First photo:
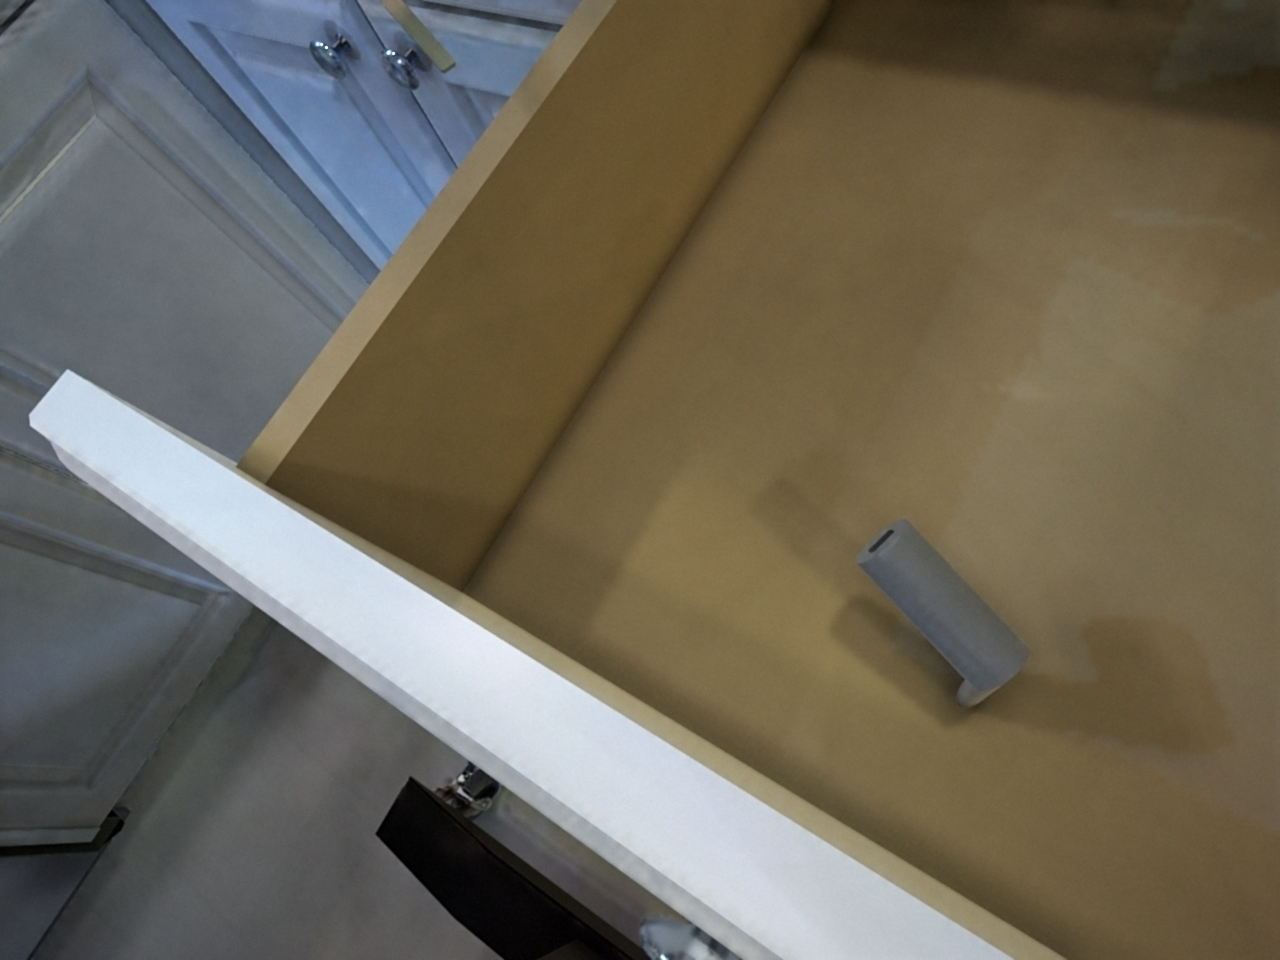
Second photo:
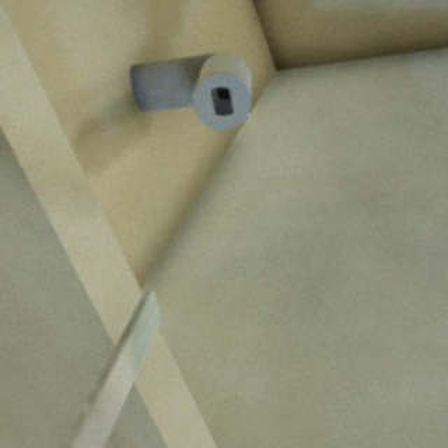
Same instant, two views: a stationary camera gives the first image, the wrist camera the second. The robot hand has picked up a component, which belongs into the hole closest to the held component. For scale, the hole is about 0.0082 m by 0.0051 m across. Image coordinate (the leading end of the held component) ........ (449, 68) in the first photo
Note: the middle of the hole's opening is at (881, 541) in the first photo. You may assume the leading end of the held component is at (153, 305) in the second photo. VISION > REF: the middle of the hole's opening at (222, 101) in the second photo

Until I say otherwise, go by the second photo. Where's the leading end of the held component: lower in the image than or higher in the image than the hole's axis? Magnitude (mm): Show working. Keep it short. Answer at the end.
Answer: Leading end at (153, 305), hole at (222, 101)
Gap along the axis ≈ 163.6 mm
Pushed straight in, it lands at (206, 90)
Its miss has a component of 11.0 px up in the image
Scale that way ≈ 3.54 px/mm
Offset = 11.0 / 3.54 = 3.1 mm
Answer: higher, 3.1 mm
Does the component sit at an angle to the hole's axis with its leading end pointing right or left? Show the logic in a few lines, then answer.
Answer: Leading end at (153, 305)
30 mm back along its center line: (100, 396)
If it were straight, that would be at (127, 410)
The difference has a component of 26.7 px left
At about 9.46 px/mm, that's 26.7 / 9.46 = 2.8 mm
Its back end leans asin(2.8 / 30) = 5° that way, so its leading end points right
Answer: right
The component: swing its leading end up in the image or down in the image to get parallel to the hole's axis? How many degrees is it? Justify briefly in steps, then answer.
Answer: Leading end at (153, 305)
30 mm back along its center line: (100, 396)
If it were straight, that would be at (127, 410)
The difference has a component of 12.1 px up in the image
At about 8.56 px/mm, that's 12.1 / 8.56 = 1.4 mm
Its back end leans asin(1.4 / 30) = 3° that way, so its leading end points down in the image
Answer: up, 3°
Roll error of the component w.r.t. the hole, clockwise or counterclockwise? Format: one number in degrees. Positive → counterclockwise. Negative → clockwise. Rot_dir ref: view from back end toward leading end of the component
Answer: 1
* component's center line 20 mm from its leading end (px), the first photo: (403, 15)
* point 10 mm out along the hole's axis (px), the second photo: (220, 108)
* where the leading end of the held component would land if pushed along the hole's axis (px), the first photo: (886, 530)
